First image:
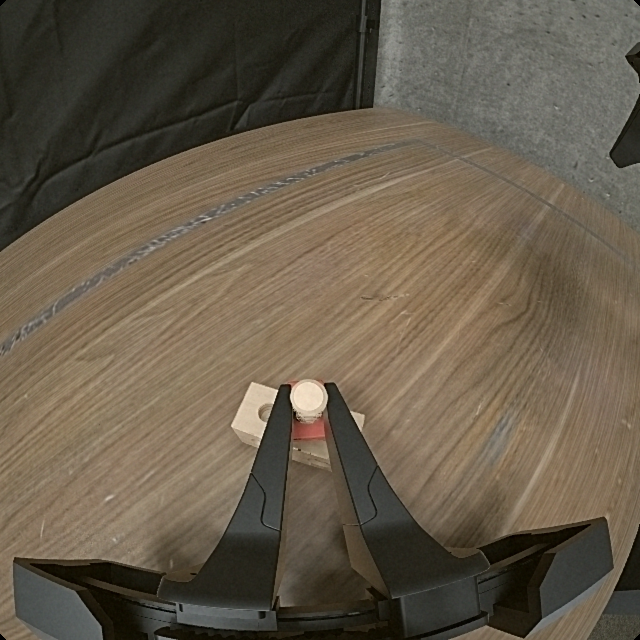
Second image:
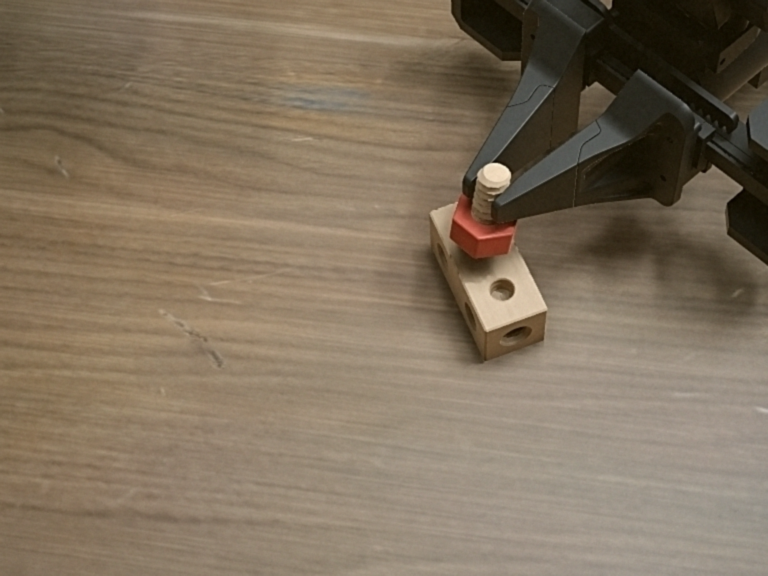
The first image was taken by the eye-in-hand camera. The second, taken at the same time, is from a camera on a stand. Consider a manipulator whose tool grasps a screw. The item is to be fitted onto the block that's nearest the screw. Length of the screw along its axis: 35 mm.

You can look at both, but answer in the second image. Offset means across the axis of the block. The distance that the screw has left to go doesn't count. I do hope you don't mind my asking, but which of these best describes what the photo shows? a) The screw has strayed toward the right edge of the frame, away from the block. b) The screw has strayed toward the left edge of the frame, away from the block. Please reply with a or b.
b
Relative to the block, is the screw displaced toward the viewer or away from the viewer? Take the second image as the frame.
Away from the viewer
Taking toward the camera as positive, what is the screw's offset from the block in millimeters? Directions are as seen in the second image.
-4 mm
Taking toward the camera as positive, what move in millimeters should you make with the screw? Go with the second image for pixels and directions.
4 mm
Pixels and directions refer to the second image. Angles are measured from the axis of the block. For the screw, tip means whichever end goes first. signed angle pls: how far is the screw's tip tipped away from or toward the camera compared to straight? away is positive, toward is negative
-9.6°
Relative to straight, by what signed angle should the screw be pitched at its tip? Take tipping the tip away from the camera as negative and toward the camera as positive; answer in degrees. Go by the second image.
-9.6°
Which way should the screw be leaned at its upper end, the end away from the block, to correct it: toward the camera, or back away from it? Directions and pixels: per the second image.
Toward the camera
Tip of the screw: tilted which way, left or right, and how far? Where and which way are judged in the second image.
6.7° to the left
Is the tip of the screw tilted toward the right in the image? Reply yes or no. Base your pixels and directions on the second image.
no
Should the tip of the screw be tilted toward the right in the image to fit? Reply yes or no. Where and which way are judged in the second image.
yes
